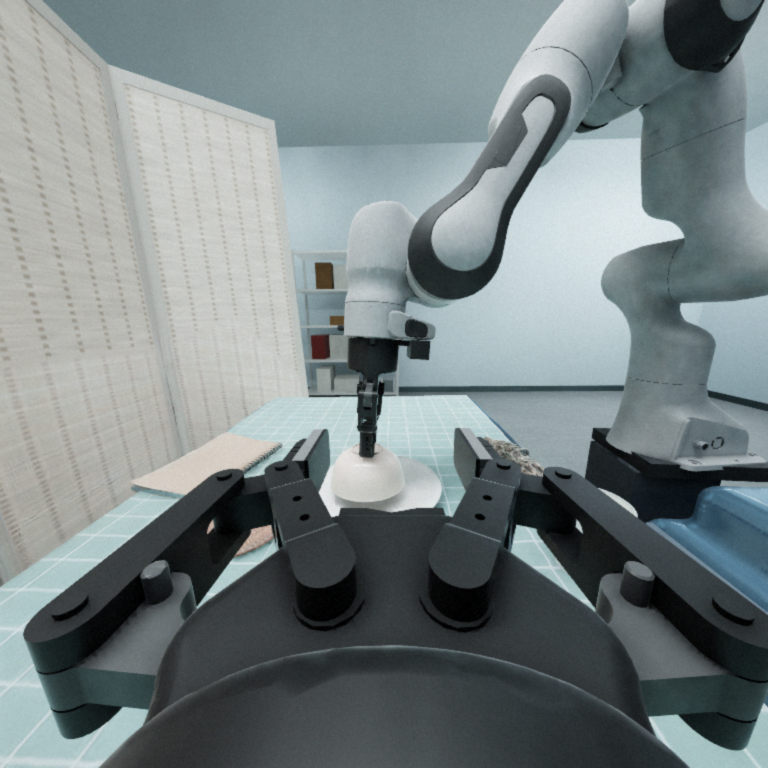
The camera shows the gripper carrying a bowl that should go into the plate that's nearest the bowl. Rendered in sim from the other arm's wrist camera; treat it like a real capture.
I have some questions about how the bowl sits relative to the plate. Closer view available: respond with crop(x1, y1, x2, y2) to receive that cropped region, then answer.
crop(230, 360, 480, 610)
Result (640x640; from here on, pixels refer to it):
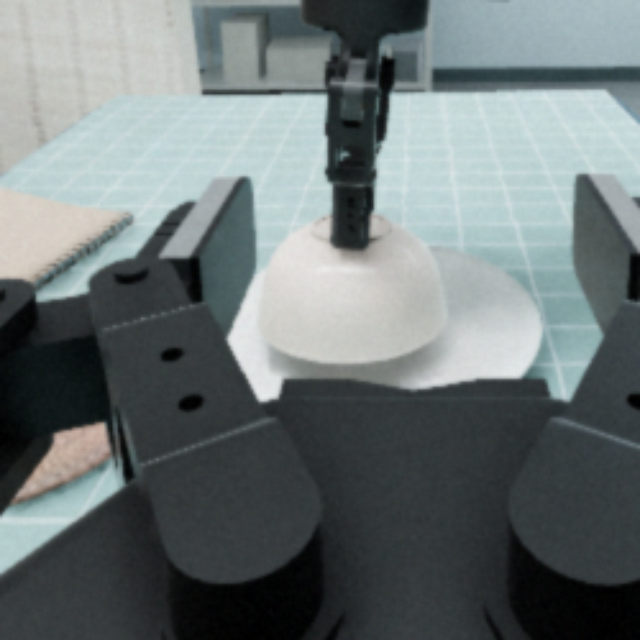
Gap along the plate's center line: 10 mm
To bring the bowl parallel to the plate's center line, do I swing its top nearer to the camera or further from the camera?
Nearer
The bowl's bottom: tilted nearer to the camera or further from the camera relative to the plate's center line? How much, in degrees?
Nearer, 5°
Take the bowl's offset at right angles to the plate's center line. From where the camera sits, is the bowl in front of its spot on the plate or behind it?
in front
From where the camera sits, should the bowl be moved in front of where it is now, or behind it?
behind
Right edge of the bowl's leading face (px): (446, 310)
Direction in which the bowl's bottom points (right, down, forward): [0.01, 0.99, 0.14]
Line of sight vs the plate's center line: 58°
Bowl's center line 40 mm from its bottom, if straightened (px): (350, 253)
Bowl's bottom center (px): (352, 313)
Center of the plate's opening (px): (378, 316)
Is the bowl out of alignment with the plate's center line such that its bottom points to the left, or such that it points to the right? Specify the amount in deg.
Left, 1°
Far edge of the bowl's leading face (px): (353, 273)
